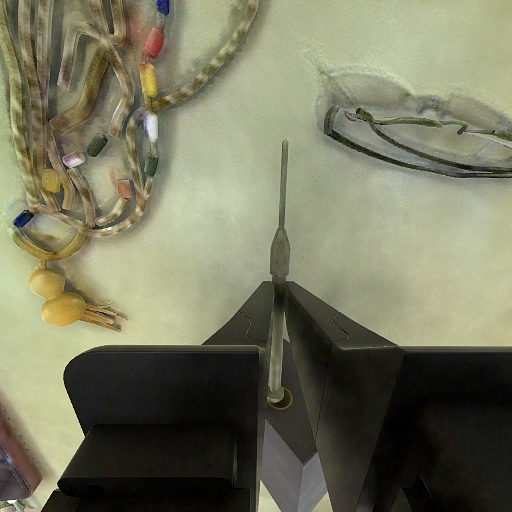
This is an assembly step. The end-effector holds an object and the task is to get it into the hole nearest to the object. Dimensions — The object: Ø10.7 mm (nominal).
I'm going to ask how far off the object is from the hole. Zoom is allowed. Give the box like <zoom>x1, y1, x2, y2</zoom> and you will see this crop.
<zoom>230, 340, 330, 440</zoom>
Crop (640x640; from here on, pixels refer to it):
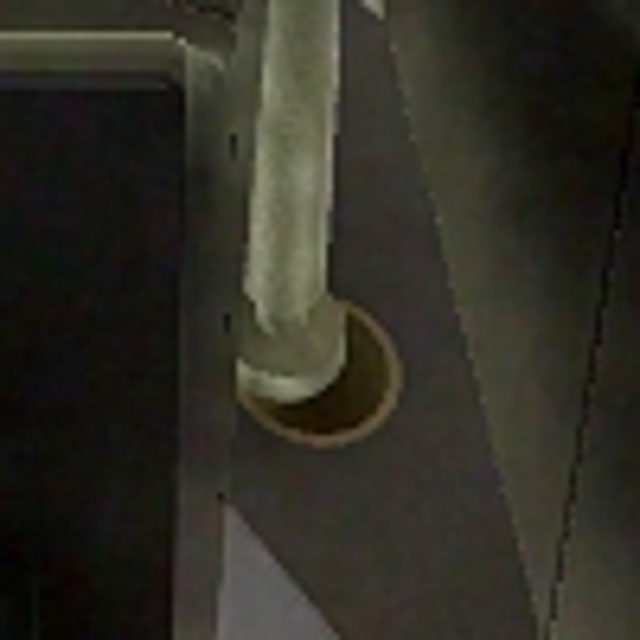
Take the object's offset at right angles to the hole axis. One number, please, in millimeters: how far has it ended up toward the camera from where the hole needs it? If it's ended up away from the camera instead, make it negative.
+1.6 mm
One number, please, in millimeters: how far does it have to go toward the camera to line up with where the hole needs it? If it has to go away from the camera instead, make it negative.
-1.6 mm
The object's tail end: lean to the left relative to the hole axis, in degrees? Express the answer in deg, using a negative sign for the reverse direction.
0.7
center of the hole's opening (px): [314, 364]
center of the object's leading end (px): [279, 357]
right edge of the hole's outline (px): [390, 375]
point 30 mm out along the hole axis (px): [335, 72]
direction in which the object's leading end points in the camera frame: [-0.01, 0.95, 0.32]
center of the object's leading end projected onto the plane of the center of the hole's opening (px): [278, 376]
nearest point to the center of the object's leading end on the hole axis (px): [315, 345]
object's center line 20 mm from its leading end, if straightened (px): [291, 164]
